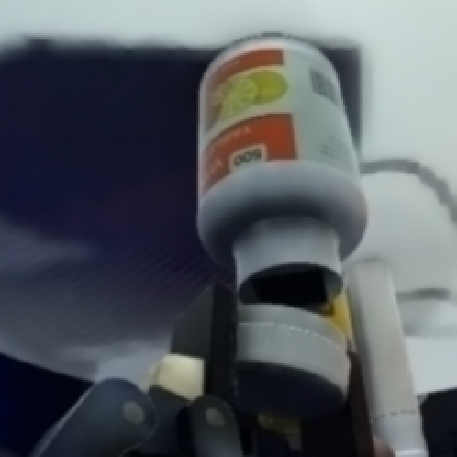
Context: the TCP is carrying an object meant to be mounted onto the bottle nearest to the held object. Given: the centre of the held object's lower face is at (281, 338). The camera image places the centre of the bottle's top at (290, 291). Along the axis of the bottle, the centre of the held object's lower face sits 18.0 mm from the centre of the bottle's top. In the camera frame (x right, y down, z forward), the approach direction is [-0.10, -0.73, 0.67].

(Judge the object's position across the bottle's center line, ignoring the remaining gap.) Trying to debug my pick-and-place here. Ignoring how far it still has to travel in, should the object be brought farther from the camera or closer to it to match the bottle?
Farther
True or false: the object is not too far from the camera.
True
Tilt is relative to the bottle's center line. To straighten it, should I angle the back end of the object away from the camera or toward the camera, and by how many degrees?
Away from the camera, 3 degrees
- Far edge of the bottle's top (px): (292, 315)
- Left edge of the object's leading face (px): (217, 331)
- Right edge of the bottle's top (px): (343, 285)
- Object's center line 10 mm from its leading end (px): (275, 370)
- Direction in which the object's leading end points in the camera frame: [0.14, -0.70, 0.70]
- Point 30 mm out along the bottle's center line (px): (301, 383)
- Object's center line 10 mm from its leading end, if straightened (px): (284, 371)
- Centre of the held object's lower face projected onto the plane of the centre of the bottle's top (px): (275, 283)
